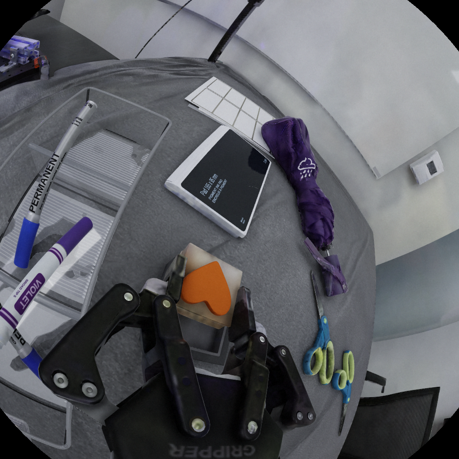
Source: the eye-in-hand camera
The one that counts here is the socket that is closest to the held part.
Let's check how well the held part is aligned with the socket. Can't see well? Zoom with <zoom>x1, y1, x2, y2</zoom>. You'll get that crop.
<zoom>60, 140, 300, 380</zoom>
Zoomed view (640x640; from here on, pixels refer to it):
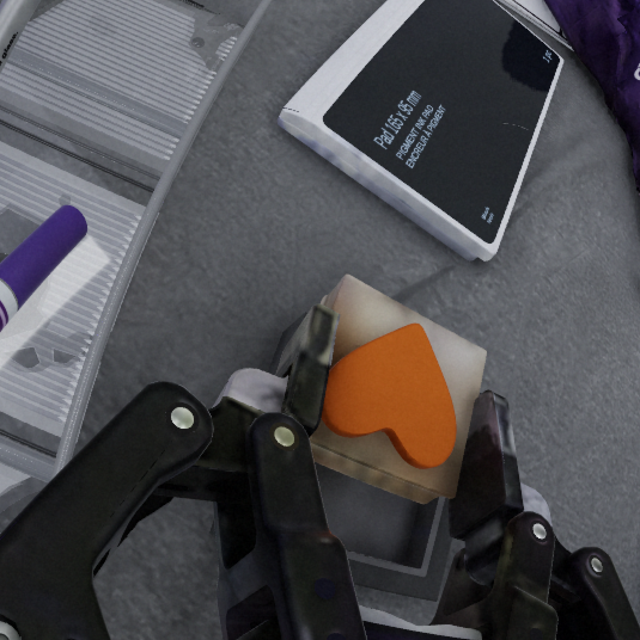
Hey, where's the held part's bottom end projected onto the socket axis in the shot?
(409, 484)
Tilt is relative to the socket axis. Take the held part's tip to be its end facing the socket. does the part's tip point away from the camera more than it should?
no
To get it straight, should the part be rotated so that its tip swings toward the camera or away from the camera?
Away from the camera
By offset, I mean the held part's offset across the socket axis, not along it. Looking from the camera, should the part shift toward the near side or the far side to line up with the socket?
Far side
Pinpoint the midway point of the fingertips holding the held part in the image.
(400, 371)
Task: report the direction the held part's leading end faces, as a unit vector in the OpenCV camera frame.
[-0.56, 0.47, 0.68]
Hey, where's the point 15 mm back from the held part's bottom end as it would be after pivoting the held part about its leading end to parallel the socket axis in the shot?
(393, 394)
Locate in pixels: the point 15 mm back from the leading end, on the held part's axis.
(394, 389)
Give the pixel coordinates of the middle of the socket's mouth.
(373, 483)
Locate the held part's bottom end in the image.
(370, 401)
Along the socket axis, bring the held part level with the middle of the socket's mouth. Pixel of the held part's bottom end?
(338, 411)
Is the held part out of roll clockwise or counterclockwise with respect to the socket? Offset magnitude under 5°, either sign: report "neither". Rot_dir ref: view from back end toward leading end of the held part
neither
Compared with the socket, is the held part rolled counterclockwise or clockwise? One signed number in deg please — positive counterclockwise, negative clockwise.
-3
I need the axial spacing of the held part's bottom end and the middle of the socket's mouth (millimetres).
26.1
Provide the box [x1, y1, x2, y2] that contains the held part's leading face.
[265, 297, 454, 505]
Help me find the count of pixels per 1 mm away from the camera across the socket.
2.7
